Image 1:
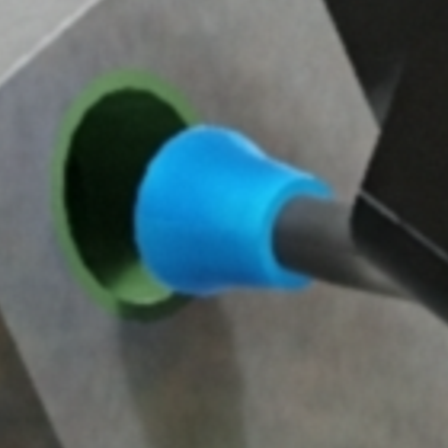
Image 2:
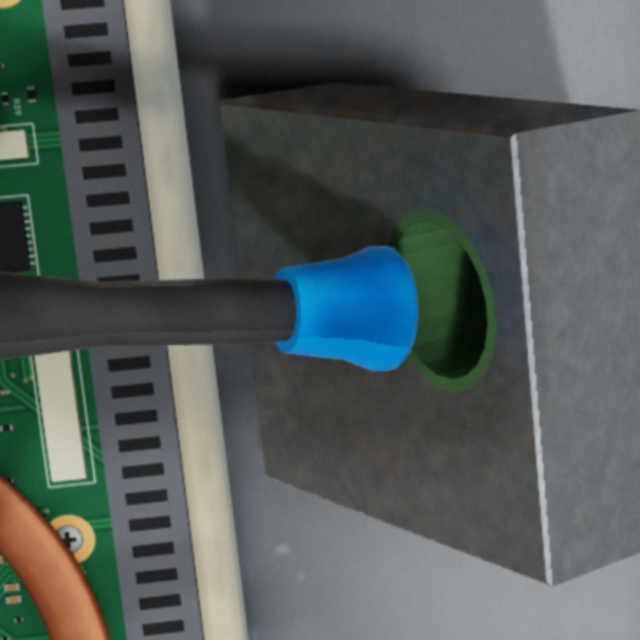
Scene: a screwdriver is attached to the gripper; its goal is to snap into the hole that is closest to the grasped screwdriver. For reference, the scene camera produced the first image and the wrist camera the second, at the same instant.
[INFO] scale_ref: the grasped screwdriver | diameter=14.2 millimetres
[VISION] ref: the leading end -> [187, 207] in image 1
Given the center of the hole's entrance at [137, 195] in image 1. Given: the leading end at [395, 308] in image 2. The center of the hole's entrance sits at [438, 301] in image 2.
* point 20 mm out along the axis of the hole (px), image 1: [312, 177]
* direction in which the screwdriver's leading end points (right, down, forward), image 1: [-0.70, -0.16, 0.69]
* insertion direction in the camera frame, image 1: [-0.75, 0.08, 0.66]
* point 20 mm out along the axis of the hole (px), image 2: [290, 337]
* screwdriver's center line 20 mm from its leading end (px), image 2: [228, 311]
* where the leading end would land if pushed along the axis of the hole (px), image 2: [429, 299]
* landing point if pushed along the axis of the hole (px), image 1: [144, 211]
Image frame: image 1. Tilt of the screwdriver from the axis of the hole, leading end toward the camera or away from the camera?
away
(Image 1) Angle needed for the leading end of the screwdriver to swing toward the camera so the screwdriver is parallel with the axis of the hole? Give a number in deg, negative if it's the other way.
4
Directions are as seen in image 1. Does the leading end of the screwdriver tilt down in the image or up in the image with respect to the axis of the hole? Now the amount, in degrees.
13° up
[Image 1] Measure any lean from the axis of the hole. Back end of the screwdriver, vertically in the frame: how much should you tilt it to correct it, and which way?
13°, up
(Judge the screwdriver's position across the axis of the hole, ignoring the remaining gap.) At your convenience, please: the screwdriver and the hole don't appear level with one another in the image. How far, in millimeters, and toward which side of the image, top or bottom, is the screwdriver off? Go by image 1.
Toward the bottom, 1 mm
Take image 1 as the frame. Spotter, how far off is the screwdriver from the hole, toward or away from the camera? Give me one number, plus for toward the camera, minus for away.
-1 mm
